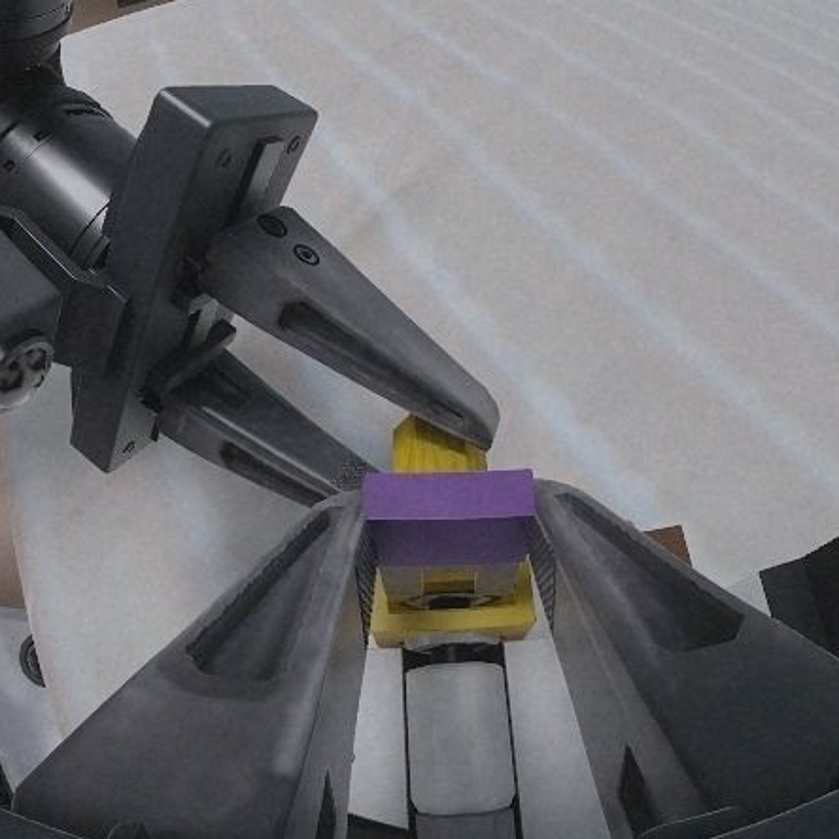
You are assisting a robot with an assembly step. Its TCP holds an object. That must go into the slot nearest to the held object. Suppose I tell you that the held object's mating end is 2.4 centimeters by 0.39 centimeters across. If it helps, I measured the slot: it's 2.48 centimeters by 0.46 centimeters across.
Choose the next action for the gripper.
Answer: Swing the object's tail end 5° down in the image, pivoting on its lower end. Turn it 2° counterclockwise, as seen from its tail end. Then guide it straight in.
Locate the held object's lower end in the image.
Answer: [449, 592]
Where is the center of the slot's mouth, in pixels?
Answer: [451, 596]
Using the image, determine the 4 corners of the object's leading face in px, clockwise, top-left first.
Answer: [390, 586], [507, 583], [508, 595], [390, 598]
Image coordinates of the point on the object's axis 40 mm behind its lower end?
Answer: [449, 503]
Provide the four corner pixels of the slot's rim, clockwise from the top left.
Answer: [387, 584], [512, 577], [516, 605], [388, 613]
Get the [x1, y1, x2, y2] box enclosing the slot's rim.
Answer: [387, 577, 516, 613]
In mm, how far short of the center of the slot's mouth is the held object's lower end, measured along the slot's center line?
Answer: Can't tell exactly when looking along the axis: about 0 to 6 mm. A side view would settle it.
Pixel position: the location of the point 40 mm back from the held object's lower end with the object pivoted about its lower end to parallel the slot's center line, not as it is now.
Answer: [452, 523]
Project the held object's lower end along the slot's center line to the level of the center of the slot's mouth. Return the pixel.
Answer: [449, 595]
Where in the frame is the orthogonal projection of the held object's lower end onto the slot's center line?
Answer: [451, 593]
